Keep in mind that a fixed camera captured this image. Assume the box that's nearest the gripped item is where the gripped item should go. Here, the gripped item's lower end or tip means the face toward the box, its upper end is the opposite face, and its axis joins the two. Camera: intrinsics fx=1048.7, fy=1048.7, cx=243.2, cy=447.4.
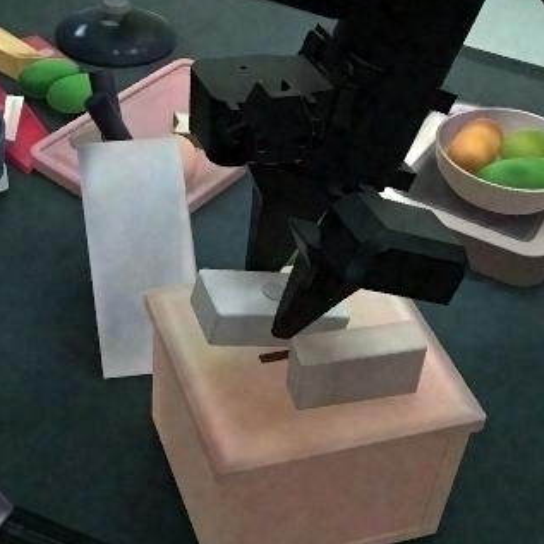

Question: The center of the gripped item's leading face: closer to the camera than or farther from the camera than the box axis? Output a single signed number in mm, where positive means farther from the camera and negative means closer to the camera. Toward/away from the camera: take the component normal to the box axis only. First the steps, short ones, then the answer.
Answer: Lower end at (263, 324), box at (308, 350)
Gap along the axis ≈ 20.3 mm
Pushed straight on, it lands at (260, 351)
Its miss has a component of 7.8 px closer to the camera
Scale that way ≈ 1.2 px/mm
Offset = 7.8 / 1.2 = 6.5 mm
So: -6.5

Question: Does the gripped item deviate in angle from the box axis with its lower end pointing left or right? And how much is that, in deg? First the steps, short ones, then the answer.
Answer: Lower end at (263, 324)
20 mm back along its center line: (274, 295)
If it were straight, that would be at (266, 296)
The difference has a component of 7.6 px right
At about 1.86 px/mm, that's 7.6 / 1.86 = 4.1 mm
Its upper end leans asin(4.1 / 20) = 12° that way, so its lower end points left
So: 12° left

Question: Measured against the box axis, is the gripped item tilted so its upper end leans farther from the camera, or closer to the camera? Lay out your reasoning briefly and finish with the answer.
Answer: Lower end at (263, 324)
20 mm back along its center line: (274, 295)
If it were straight, that would be at (266, 296)
The difference has a component of 2.7 px farther from the camera
At about 1.2 px/mm, that's 2.7 / 1.2 = 2.3 mm
Its upper end leans asin(2.3 / 20) = 7° that way, so its lower end points closer to the camera
So: Farther

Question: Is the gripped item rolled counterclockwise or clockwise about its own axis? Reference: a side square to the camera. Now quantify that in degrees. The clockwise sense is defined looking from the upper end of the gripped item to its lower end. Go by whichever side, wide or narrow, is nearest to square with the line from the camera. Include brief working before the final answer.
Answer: Across its lower end, its midline runs from (197, 323) to (325, 326)
Square to the camera, that would run from (196, 299) to (330, 349)
So it's rolled about 32° counterclockwise
So: 32° counterclockwise

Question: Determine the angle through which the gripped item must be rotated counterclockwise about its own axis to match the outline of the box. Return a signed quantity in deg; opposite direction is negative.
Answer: 0

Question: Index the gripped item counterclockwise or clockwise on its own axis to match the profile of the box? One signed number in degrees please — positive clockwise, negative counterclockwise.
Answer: 0
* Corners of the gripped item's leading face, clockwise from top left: (187, 300), (313, 304), (338, 349), (208, 347)
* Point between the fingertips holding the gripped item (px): (267, 316)
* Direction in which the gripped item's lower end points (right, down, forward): [-0.28, 0.70, 0.65]
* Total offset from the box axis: 27.6 mm
